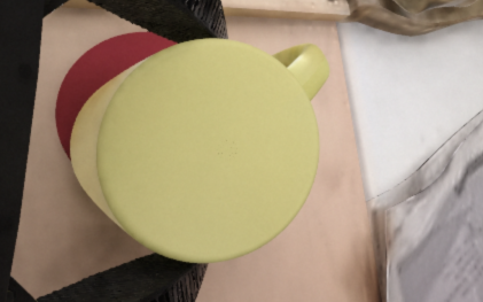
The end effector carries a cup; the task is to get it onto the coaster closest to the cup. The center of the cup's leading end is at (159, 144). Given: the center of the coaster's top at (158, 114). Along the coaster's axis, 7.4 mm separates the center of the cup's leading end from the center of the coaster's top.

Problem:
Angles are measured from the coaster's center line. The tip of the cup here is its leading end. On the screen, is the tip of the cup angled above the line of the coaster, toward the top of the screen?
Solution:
Yes
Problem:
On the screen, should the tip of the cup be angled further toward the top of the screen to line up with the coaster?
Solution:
No
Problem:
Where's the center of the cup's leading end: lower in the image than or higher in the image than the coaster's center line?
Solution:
Lower
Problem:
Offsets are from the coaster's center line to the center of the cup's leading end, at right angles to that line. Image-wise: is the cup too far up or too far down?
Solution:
Too far down
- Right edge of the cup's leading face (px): (232, 148)
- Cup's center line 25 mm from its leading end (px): (172, 145)
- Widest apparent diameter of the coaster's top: 185 px
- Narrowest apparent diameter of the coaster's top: 168 px
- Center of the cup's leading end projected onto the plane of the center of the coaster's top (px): (156, 145)
